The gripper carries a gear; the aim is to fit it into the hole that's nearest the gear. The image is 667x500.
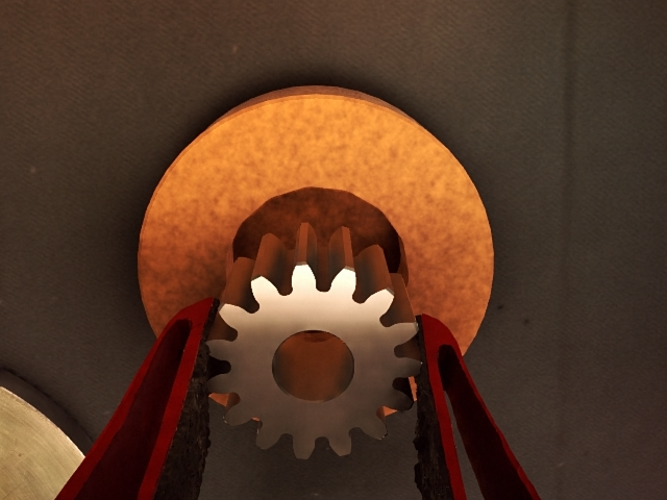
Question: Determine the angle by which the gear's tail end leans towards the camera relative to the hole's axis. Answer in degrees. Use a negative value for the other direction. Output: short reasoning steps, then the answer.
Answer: Leading end at (314,311)
20 mm back along its center line: (313,353)
If it were straight, that would be at (315,351)
The difference has a component of 1.9 px farther from the camera
At about 4.59 px/mm, that's 1.9 / 4.59 = 0.4 mm
Its tail end leans asin(0.4 / 20) = 1° that way, so its leading end points closer to the camera
Answer: -1

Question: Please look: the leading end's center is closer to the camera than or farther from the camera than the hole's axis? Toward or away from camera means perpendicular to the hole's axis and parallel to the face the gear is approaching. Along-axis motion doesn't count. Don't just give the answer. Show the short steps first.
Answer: Leading end at (314,311), hole at (317,276)
Gap along the axis ≈ 13.7 mm
Pushed straight in, it lands at (314,289)
Its miss has a component of 12.8 px farther from the camera
Scale that way ≈ 3.83 px/mm
Offset = 12.8 / 3.83 = 3.3 mm
Answer: Farther
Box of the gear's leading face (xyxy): [221, 223, 407, 393]
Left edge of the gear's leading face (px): (220,313)
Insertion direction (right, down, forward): [-0.03, -0.31, 0.95]
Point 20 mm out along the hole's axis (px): (318,308)
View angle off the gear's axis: 24°
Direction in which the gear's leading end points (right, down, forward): [-0.02, -0.33, 0.94]
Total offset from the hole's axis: 3.4 mm
